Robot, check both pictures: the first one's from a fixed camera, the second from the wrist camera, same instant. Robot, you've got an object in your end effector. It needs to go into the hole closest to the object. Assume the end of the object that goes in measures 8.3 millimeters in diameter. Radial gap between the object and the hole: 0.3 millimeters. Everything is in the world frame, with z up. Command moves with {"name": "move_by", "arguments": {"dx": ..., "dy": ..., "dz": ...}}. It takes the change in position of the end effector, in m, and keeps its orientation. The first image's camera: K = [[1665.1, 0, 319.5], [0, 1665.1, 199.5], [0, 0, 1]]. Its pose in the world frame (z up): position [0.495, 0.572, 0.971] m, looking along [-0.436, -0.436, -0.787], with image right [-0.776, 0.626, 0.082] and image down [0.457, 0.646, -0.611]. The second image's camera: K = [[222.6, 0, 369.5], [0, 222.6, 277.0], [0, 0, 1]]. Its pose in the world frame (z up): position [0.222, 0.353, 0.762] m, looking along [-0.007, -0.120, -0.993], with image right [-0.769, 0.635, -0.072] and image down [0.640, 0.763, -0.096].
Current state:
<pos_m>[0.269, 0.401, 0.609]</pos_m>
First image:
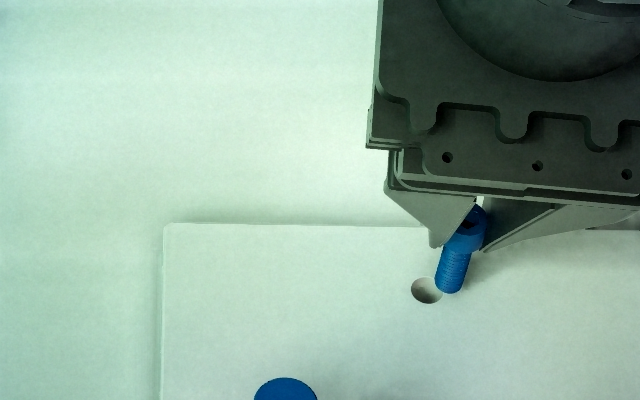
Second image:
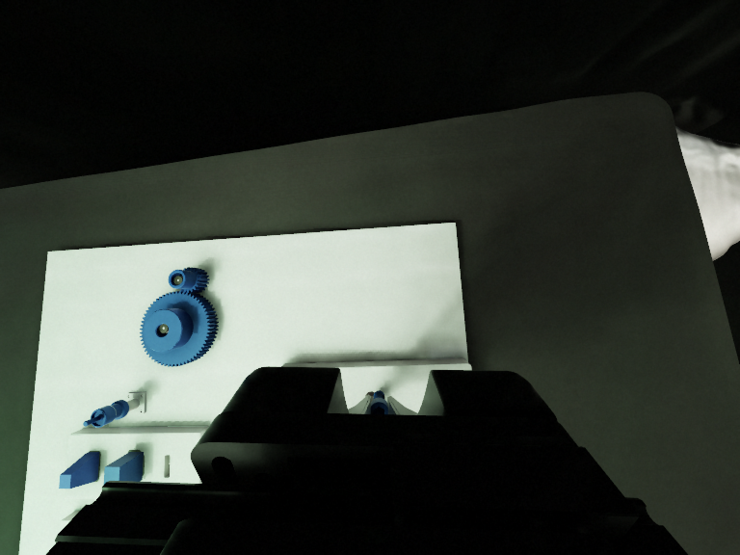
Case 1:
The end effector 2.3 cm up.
{"name": "move_by", "arguments": {"dx": 0.000, "dy": 0.000, "dz": 0.023}}
